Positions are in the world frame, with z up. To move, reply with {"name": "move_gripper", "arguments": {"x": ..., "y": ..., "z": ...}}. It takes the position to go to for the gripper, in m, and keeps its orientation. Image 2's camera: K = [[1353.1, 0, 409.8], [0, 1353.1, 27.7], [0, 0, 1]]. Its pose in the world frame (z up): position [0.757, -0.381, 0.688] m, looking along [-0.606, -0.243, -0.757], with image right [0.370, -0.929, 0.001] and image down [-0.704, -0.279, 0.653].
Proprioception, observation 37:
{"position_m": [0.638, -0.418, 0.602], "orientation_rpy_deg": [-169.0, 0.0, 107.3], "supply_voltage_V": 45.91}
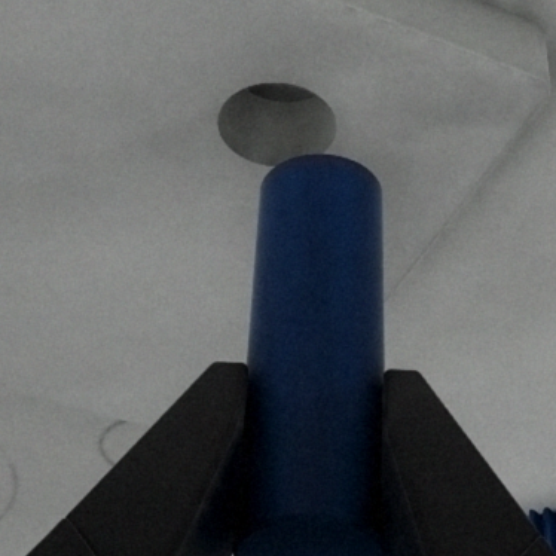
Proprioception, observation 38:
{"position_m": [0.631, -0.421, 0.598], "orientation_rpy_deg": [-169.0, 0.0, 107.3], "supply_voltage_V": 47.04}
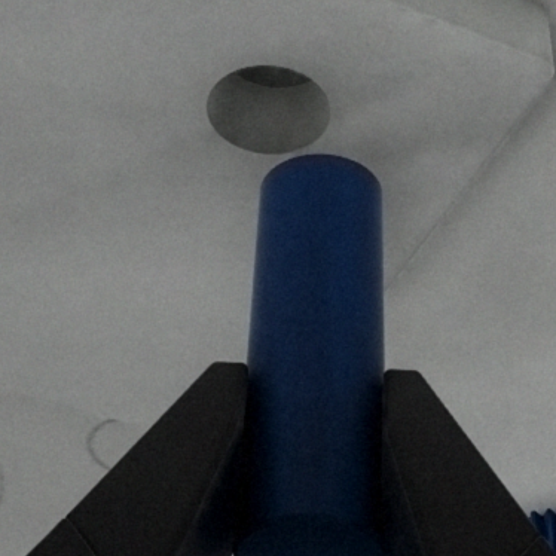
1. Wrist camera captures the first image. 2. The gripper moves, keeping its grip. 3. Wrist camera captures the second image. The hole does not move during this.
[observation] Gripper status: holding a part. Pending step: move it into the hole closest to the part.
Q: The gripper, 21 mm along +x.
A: {"name": "move_gripper", "arguments": {"x": 0.652, "y": -0.421, "z": 0.598}}
